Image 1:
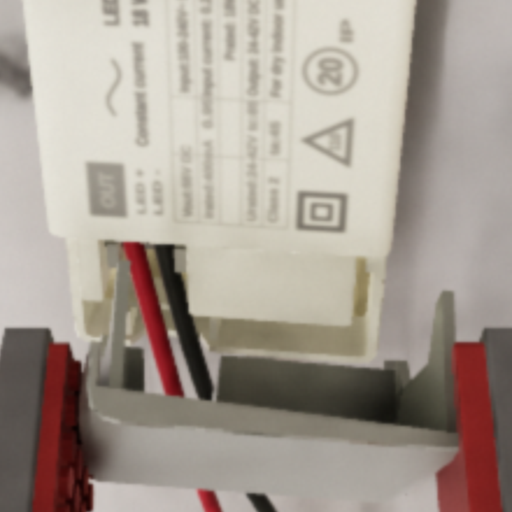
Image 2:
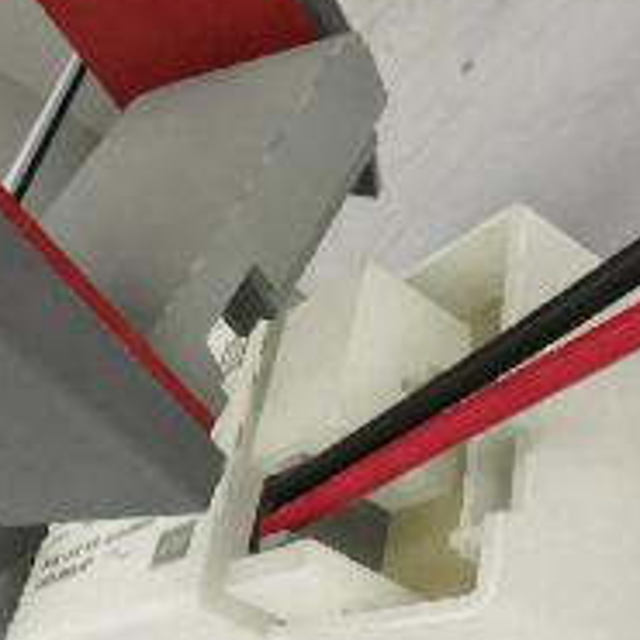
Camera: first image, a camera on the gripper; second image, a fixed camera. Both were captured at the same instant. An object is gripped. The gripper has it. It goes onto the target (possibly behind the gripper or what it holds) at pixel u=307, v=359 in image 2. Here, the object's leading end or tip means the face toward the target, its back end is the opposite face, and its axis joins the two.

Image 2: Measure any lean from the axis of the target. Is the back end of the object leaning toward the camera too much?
Yes

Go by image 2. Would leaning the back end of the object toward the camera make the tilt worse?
Yes

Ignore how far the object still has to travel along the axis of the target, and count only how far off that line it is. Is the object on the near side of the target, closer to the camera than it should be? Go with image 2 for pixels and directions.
No

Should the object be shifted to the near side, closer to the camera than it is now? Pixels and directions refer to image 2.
Yes

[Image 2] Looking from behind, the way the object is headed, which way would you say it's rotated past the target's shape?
Clockwise.

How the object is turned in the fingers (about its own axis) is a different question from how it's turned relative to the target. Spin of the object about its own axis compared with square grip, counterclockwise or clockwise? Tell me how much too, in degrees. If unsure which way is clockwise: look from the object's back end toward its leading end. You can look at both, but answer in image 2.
Clockwise, 12 deg

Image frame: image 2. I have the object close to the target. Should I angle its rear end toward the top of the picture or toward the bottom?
Bottom

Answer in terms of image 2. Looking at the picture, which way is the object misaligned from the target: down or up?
Down
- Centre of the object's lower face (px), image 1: (267, 312)
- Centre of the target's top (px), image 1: (270, 283)
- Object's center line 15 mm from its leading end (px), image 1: (265, 444)
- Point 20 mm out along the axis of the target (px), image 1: (255, 405)
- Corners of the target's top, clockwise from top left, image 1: (184, 235), (359, 246), (352, 329), (186, 317)
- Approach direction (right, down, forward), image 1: [0.13, -0.60, 0.79]
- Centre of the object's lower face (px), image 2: (217, 327)
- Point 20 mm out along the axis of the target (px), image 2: (138, 256)
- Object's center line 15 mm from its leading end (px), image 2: (140, 214)
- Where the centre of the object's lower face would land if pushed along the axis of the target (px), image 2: (287, 368)
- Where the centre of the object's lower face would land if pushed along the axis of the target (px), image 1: (273, 261)
